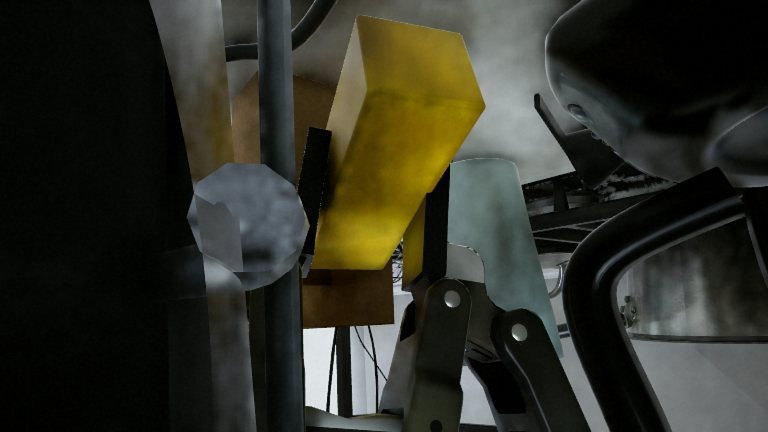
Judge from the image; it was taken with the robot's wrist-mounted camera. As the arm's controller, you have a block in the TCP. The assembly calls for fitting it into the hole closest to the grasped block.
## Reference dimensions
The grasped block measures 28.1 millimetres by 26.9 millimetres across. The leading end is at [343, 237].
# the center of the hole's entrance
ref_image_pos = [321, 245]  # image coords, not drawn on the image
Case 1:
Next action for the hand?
Tilt the block's back end 25 degrees toward the bottom of the picture and 10 degrees further from the camera, pivoting on its leading end. Roll it 4 degrees anticlockwise, as seen from its back end. Shift the block 5 mm nearer to the camera. Then push it straight in.

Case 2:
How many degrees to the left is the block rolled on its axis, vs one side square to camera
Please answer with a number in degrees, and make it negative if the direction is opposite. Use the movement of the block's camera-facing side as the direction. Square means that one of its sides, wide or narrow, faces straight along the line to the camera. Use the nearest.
-25

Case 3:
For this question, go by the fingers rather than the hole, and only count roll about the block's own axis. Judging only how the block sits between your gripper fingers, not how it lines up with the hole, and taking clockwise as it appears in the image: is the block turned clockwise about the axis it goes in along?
No

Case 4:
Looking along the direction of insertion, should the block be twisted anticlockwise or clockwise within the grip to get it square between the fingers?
clockwise

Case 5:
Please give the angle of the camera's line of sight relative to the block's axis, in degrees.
33 degrees

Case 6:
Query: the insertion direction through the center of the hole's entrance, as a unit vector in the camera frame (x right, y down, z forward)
[-0.58, 0.19, 0.79]

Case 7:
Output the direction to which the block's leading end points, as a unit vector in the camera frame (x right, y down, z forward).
[-0.29, 0.54, 0.79]

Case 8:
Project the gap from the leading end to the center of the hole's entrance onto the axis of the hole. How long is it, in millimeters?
9 mm

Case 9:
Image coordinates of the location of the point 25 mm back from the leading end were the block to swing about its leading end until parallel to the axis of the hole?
[381, 226]

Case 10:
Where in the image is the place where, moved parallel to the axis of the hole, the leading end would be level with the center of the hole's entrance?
[330, 241]
